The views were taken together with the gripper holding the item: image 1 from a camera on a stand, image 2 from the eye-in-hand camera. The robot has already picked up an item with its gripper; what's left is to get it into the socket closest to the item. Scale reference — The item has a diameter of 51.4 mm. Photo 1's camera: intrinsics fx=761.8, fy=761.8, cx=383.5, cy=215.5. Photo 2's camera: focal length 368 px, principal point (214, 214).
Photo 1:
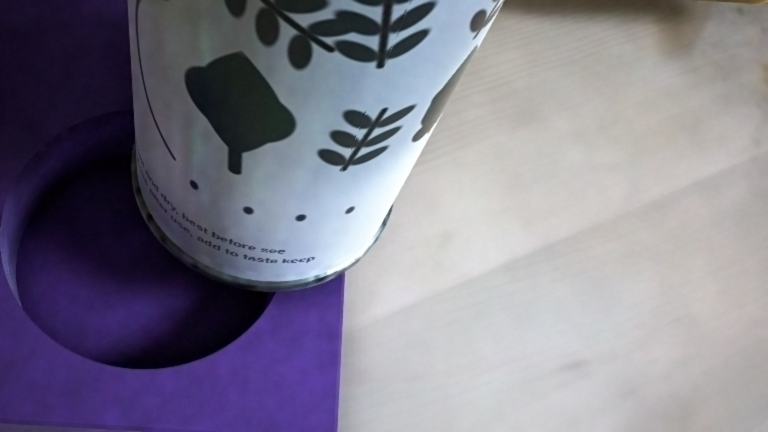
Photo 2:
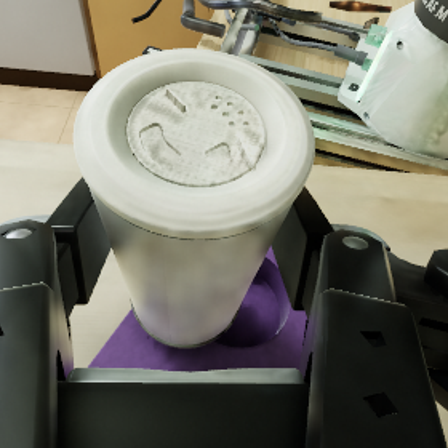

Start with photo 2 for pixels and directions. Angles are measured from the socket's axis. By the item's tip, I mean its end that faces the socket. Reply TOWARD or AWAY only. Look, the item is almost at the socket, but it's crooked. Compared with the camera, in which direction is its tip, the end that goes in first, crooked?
AWAY
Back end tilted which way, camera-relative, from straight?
Toward the camera.
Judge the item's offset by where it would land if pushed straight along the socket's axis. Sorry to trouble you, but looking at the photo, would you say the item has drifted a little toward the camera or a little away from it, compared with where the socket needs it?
toward
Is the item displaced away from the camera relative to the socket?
No
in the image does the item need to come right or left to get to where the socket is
right
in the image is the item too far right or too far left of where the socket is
too far left
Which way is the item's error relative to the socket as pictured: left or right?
Left
